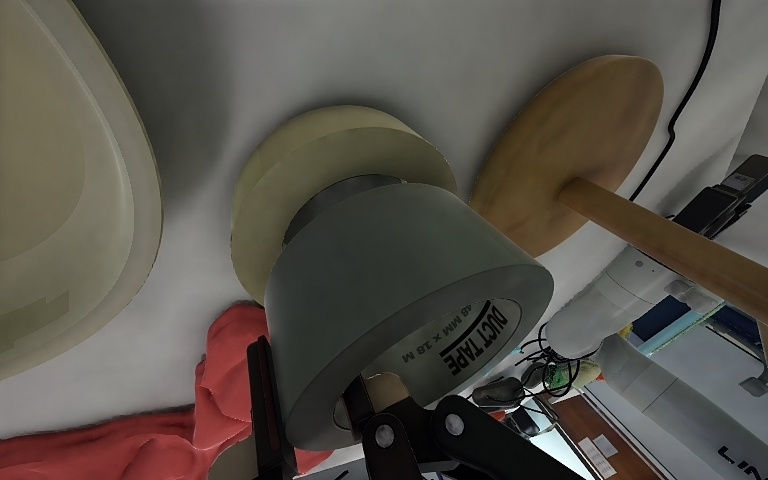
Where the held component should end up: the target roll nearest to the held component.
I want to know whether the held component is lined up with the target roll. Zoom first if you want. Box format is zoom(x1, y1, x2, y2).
zoom(200, 40, 590, 430)
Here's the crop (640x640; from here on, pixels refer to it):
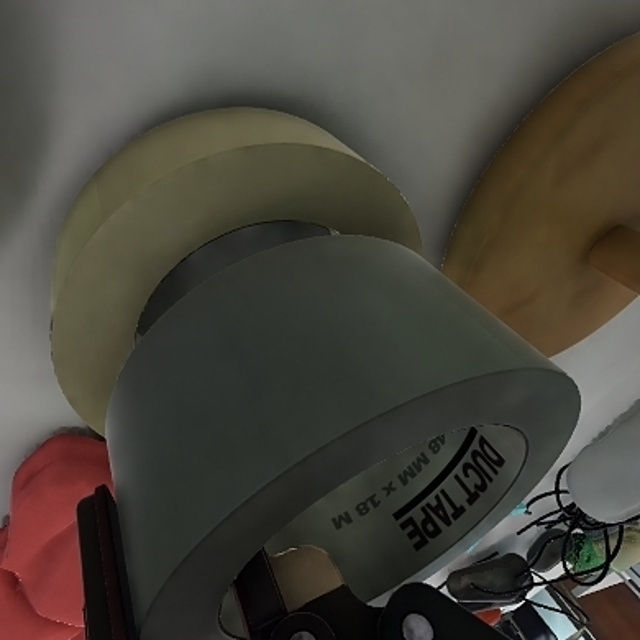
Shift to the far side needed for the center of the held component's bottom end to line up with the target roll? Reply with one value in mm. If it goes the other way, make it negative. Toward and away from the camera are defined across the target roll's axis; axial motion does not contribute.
-9.8
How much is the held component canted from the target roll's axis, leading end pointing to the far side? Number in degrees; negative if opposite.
0
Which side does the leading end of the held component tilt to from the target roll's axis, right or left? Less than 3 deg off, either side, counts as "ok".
ok
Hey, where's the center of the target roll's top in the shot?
(266, 337)
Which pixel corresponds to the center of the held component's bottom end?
(297, 394)
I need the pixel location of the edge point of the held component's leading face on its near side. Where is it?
(223, 265)
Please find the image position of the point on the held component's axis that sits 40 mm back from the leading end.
(368, 517)
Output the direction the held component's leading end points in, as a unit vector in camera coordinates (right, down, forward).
[-0.41, -0.60, 0.68]
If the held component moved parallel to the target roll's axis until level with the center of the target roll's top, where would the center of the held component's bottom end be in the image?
(276, 356)
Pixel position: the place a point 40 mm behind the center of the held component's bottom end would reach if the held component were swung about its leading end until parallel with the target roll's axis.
(367, 517)
